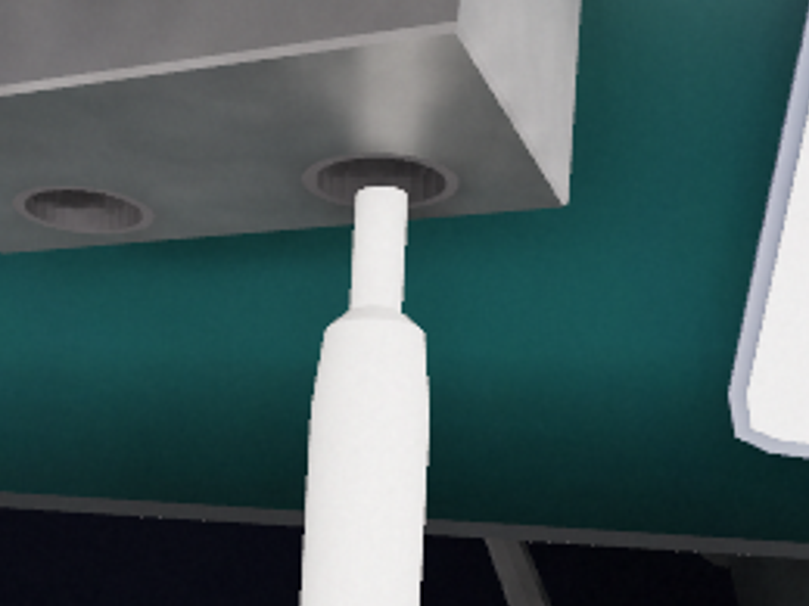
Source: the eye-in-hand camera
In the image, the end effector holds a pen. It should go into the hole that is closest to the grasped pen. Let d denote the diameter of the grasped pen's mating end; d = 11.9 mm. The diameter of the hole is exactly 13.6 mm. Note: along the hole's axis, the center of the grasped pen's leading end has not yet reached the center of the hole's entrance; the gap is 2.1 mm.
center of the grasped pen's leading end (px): (381, 195)
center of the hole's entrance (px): (380, 182)
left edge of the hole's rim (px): (314, 180)
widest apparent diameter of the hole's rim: 132 px
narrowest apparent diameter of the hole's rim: 48 px
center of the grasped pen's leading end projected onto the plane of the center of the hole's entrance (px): (383, 175)
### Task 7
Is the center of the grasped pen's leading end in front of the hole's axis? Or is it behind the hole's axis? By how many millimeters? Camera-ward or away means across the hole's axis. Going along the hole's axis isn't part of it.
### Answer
in front, 2 mm
